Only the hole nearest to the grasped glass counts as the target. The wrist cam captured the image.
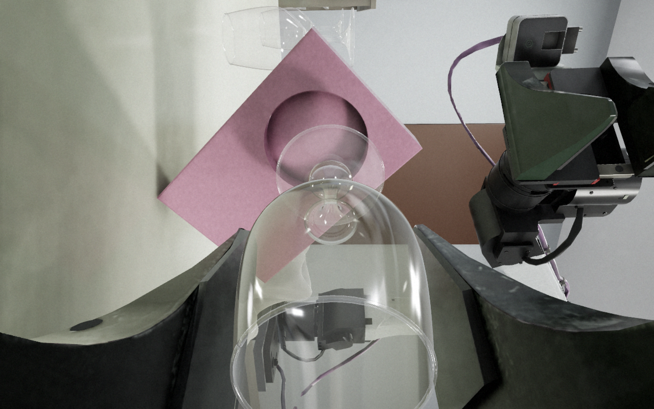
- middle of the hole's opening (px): (316, 143)
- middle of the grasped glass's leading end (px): (330, 177)
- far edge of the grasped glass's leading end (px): (326, 224)
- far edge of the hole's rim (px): (312, 191)
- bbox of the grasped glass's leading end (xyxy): [276, 123, 384, 224]
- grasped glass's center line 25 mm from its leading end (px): (330, 198)
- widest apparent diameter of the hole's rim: 105 px
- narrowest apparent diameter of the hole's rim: 100 px
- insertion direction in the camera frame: [0.02, -0.43, 0.90]
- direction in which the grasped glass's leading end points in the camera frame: [0.00, -0.45, 0.89]
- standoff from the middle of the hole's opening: 19.1 mm
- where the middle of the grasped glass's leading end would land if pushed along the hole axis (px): (330, 164)
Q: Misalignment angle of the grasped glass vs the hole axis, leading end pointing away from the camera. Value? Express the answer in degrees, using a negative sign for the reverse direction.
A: -0.9
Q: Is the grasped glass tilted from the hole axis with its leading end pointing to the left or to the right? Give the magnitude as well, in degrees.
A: left, 0.9°
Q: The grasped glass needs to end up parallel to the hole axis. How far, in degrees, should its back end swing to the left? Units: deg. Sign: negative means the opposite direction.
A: 0.9
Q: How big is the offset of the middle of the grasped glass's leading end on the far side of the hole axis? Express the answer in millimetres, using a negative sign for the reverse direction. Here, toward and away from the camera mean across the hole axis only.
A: 11.1
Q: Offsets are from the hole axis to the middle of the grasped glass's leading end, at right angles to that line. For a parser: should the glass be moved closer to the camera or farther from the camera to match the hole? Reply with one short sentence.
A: It should be moved closer to the camera.
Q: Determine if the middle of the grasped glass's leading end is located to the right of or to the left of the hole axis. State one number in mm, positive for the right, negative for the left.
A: 8.9
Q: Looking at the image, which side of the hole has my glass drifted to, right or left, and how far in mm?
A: Right, 8.9 mm
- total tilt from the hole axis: 1.2°
